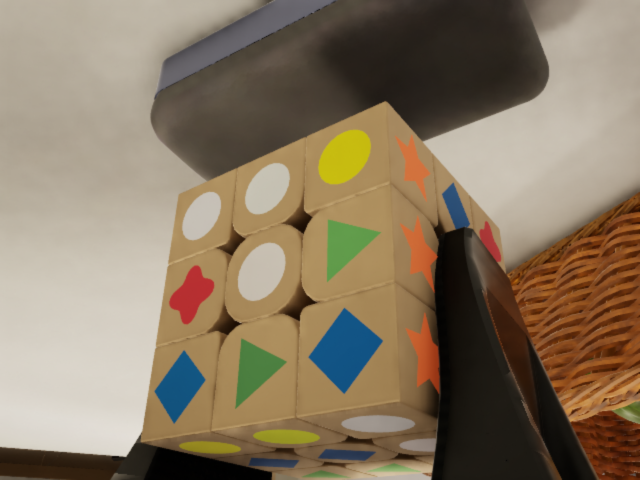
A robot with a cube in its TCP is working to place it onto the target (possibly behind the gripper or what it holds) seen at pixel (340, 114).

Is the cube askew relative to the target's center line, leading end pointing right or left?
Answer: Right
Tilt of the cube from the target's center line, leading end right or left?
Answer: Right
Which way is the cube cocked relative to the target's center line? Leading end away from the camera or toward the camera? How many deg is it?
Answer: Toward, 2 deg
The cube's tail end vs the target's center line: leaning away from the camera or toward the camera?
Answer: Away
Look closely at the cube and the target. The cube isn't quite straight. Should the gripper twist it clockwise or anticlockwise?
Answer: clockwise
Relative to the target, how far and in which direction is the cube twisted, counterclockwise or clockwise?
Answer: It's twisted 5° counterclockwise.
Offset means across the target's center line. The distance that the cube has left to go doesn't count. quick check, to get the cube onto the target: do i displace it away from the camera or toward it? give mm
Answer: away from the camera, 13.0 mm
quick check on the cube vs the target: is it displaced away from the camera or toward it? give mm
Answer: toward the camera, 13.0 mm
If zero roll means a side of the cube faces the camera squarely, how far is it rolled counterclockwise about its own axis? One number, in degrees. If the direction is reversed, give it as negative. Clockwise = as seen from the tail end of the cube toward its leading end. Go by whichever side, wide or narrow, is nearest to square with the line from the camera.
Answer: +34
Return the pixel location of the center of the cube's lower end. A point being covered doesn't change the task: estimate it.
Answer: (344, 211)
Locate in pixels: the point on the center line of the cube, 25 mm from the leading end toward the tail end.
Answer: (344, 307)
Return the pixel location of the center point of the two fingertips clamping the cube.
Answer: (351, 299)
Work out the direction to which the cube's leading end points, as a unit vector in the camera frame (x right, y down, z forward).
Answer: [0.02, -0.87, 0.49]
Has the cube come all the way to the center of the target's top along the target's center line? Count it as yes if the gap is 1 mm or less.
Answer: No
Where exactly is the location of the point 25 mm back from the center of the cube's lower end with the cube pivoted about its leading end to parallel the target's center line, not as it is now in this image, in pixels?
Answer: (349, 305)
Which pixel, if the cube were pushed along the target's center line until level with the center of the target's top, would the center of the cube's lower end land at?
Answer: (338, 82)
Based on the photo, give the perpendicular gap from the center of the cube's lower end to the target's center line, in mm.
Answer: 13.0 mm
